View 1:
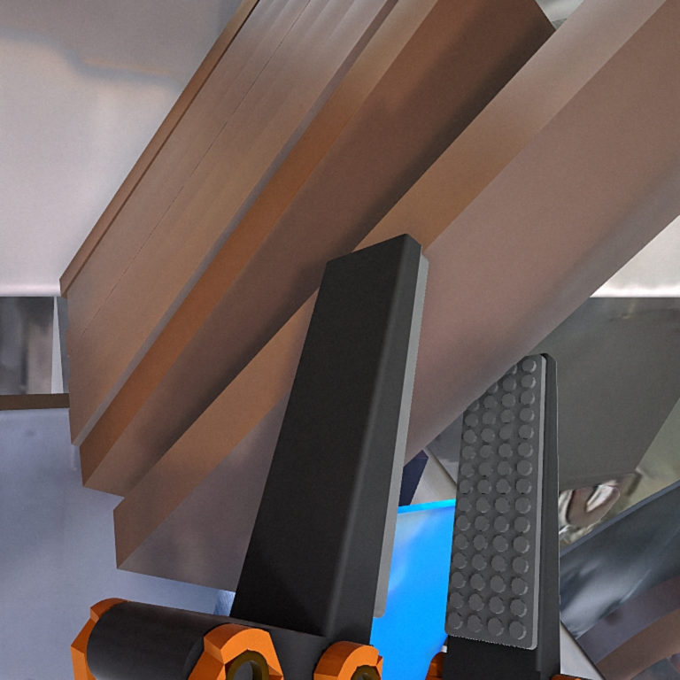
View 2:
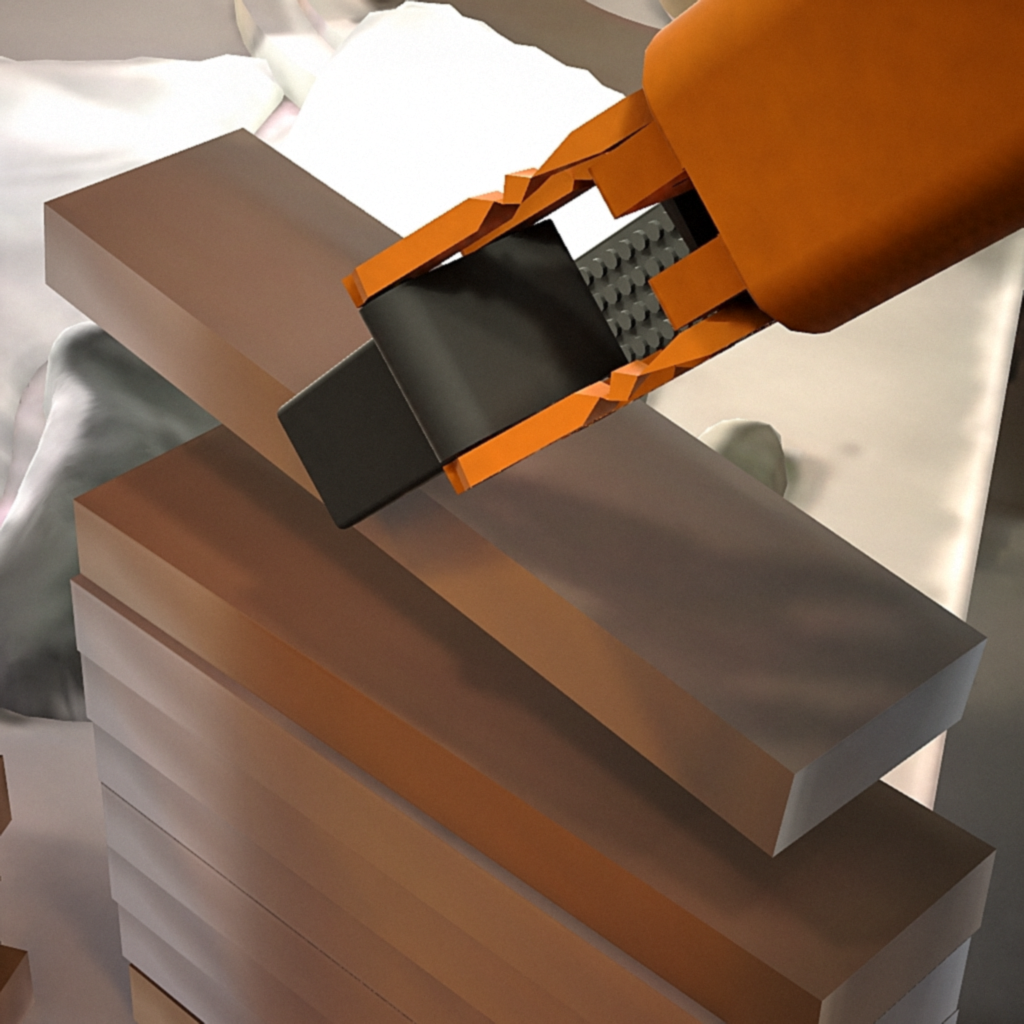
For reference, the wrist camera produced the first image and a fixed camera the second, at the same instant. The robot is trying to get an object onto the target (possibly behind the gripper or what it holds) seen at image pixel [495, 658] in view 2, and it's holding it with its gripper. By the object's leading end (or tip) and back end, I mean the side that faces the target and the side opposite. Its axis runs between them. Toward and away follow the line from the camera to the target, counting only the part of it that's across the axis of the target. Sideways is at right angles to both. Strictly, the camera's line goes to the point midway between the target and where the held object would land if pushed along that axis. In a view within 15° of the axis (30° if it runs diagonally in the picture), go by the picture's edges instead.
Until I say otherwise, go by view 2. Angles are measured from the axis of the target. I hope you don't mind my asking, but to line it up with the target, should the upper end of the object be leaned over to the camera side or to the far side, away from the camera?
Far side

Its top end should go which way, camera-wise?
Away from the camera.

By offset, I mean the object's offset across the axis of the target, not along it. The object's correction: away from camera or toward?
Toward the camera.

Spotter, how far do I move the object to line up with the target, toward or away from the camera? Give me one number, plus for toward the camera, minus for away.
+9.4 mm

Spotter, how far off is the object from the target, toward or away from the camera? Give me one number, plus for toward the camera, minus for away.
-9.4 mm

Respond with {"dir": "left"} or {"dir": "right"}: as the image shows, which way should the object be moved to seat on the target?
{"dir": "right"}

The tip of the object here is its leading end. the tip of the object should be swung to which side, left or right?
right

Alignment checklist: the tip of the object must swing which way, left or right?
right

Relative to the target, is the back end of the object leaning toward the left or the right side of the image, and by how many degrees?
Toward the right side, 5 degrees

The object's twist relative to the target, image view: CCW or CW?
CW

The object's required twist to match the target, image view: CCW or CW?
CCW
